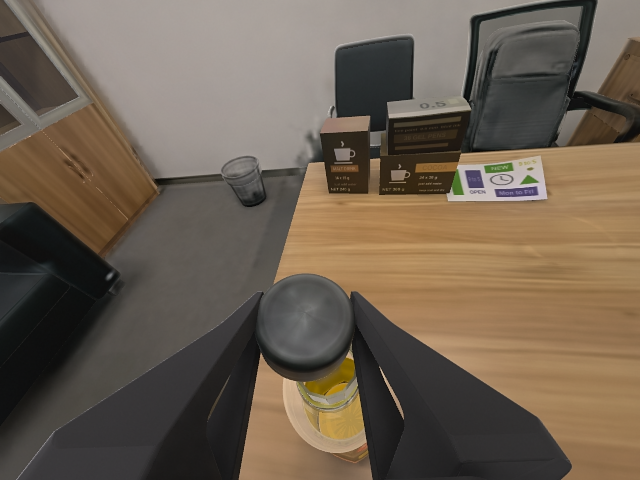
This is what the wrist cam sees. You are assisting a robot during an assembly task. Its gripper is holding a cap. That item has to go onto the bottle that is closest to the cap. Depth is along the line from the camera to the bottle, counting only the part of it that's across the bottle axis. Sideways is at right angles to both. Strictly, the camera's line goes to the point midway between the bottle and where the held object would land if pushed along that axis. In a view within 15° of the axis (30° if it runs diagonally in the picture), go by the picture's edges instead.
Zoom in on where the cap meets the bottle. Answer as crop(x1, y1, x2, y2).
crop(200, 250, 410, 460)
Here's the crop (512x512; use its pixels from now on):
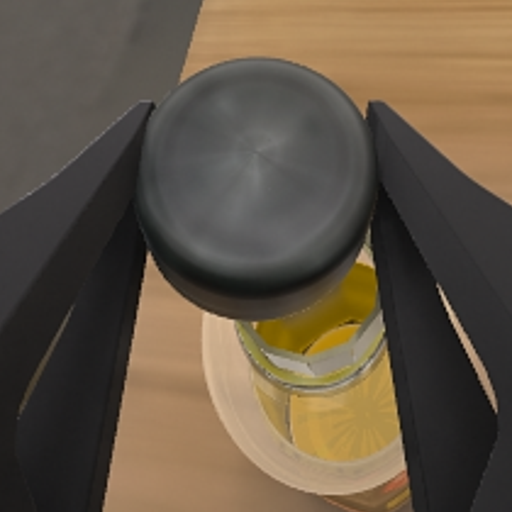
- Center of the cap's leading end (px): (257, 196)
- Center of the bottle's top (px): (306, 270)
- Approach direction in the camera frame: [0.15, 0.67, 0.73]
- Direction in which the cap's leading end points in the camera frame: [-0.03, 0.67, 0.74]
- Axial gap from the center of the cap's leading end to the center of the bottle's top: 35 mm
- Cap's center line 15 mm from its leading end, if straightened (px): (240, 159)
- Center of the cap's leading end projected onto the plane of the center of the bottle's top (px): (286, 259)
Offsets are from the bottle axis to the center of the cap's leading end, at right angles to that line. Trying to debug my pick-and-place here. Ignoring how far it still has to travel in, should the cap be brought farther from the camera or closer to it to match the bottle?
Closer
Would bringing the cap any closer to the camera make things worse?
No
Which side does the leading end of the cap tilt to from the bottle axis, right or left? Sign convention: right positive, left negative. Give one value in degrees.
-9
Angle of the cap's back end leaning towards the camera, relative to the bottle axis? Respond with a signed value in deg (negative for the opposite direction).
5
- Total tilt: 10°
